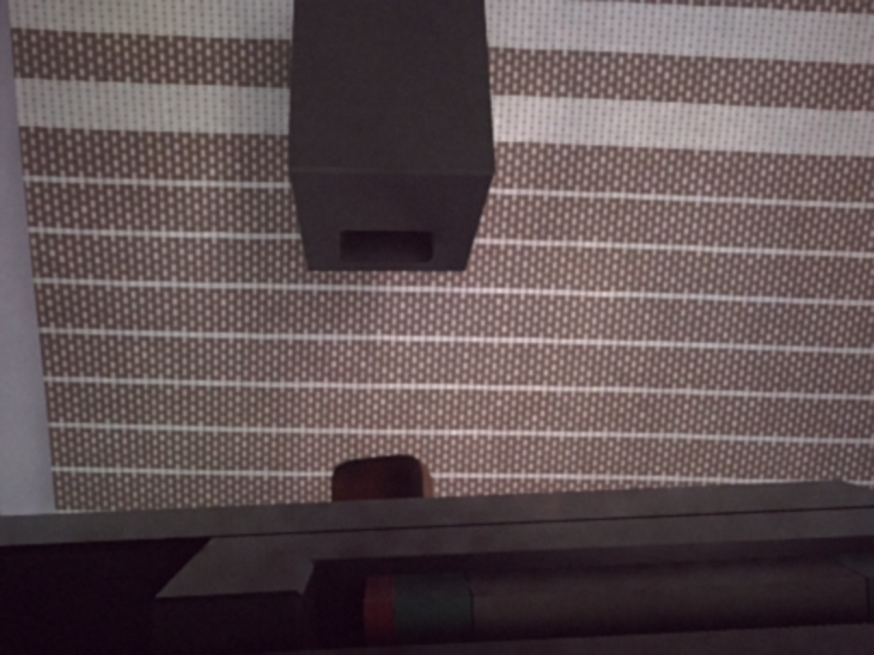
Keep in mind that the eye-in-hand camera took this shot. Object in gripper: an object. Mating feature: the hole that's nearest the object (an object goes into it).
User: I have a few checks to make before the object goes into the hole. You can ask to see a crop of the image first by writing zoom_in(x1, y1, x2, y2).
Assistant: zoom_in(210, 140, 590, 520)
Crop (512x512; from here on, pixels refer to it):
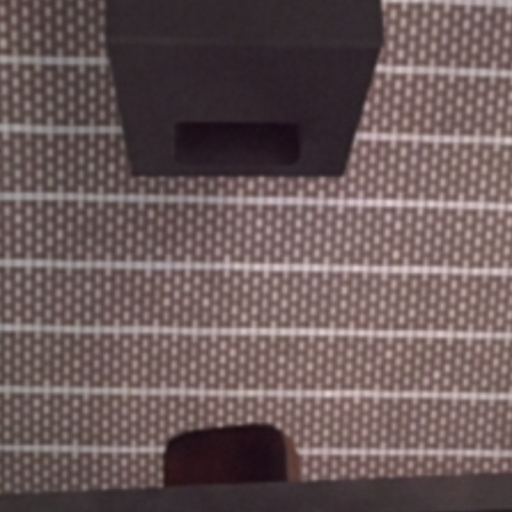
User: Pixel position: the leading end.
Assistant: [231, 431]
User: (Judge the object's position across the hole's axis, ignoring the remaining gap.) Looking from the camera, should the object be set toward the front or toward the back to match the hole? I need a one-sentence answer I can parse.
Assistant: It should be set toward the front.
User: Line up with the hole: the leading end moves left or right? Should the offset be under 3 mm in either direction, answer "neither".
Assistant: neither
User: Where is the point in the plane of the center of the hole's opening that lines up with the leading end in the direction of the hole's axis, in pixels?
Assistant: [229, 171]
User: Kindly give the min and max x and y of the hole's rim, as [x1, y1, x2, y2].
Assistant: [170, 121, 306, 165]
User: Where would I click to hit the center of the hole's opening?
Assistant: [237, 144]
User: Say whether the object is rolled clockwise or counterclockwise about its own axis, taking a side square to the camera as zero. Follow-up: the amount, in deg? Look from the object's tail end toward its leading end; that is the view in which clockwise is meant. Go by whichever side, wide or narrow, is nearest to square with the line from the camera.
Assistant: Counterclockwise, 14.8°
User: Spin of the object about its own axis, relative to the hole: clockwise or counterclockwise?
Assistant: Counterclockwise
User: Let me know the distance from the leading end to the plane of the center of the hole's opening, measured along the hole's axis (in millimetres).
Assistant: 34 mm
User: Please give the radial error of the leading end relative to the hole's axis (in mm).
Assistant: 8 mm
